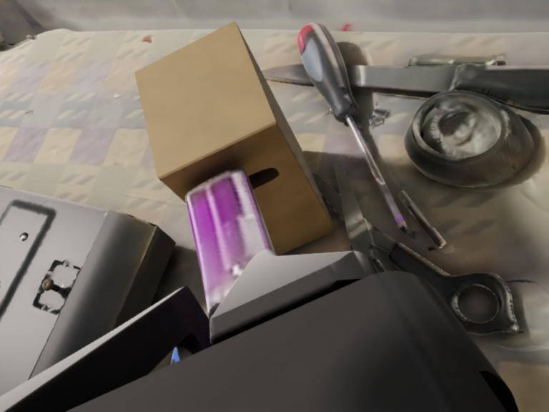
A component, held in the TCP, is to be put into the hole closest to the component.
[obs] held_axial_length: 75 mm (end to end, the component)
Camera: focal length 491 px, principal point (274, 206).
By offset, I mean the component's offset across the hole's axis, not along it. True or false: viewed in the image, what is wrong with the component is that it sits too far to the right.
False

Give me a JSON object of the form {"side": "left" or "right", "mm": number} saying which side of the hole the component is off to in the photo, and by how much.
{"side": "left", "mm": 11.0}

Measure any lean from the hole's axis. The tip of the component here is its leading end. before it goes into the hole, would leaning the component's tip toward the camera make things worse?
no

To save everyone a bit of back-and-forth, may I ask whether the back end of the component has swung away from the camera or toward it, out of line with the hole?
Toward

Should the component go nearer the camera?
No

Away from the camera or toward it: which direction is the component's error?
Toward the camera.

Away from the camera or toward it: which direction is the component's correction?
Away from the camera.
